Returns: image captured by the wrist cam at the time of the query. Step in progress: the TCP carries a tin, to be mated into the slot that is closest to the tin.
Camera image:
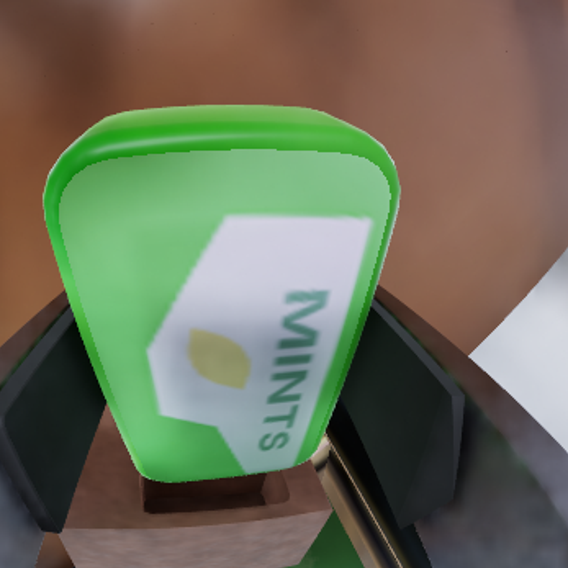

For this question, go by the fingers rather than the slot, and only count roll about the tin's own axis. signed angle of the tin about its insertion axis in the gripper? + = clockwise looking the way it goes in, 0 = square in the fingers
-6°
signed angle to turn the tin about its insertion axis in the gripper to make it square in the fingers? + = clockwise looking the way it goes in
+6°
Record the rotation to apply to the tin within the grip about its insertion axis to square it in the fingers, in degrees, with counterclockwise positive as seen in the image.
-6°
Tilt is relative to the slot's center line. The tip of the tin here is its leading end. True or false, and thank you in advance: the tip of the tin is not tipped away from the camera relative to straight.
False
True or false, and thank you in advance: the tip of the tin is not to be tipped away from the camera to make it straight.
True
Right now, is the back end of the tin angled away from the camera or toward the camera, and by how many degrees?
Toward the camera, 14 degrees
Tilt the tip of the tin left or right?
Left
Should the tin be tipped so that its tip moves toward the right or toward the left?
Its tip should move toward the left.
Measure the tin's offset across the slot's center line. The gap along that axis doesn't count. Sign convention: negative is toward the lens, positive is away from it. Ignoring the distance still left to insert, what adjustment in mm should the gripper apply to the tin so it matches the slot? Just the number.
4.6
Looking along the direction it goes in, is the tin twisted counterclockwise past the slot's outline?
No.
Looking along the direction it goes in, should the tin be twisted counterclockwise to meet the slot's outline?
Yes.
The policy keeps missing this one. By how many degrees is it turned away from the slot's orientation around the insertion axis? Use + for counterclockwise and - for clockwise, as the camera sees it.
-2°
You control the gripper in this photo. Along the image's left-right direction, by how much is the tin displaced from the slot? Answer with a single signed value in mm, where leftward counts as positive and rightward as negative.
-1.5 mm
